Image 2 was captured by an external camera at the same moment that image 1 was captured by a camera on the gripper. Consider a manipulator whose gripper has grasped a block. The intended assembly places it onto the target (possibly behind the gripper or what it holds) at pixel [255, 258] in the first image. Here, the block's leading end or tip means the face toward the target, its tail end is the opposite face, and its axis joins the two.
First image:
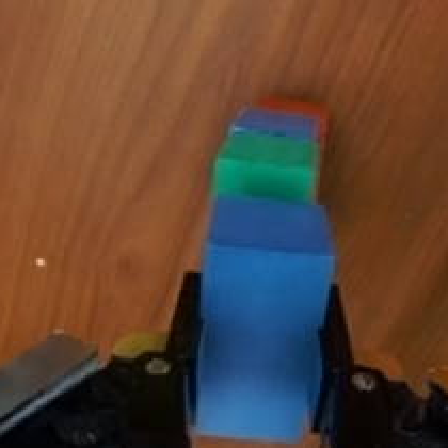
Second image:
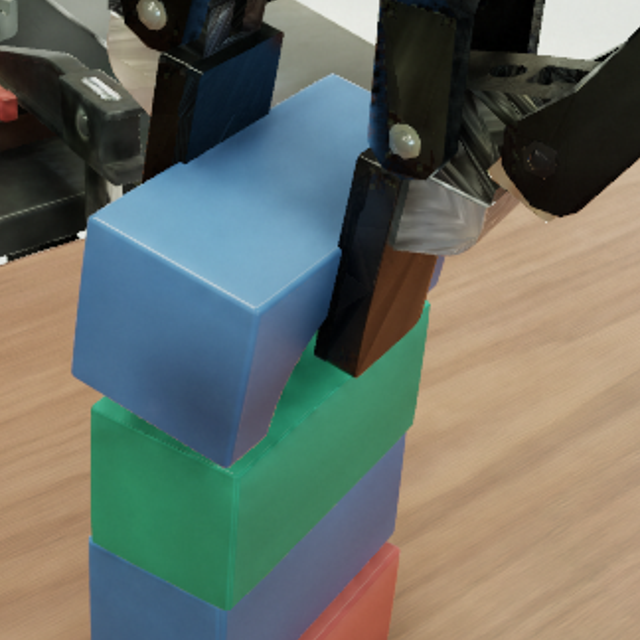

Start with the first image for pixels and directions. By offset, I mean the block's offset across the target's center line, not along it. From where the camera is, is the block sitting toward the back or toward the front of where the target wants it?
back
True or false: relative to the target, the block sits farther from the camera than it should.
True
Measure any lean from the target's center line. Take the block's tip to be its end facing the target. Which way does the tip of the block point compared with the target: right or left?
Left
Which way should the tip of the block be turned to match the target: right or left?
Right
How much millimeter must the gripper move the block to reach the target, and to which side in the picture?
4 mm to the left
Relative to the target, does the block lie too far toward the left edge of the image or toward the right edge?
It lies too far toward the right edge.
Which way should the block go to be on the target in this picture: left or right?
left
